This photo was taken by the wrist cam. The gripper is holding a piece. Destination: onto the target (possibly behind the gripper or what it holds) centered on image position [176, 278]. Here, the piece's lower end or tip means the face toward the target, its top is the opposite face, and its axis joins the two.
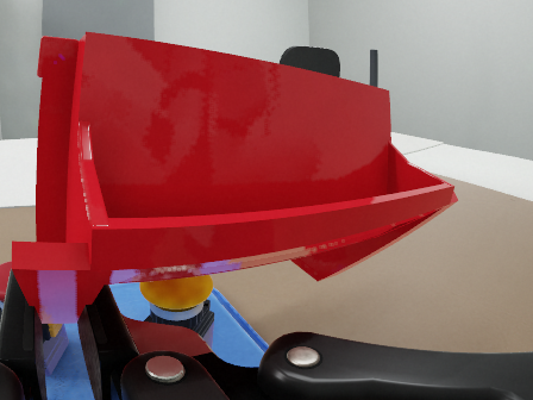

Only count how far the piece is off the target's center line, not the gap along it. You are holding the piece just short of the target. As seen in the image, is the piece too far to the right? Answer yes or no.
No

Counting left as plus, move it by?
-10.3 mm

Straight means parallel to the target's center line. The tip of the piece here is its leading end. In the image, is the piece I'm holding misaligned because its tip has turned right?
No

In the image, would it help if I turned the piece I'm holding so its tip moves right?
Yes

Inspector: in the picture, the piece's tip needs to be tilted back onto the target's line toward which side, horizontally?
Right
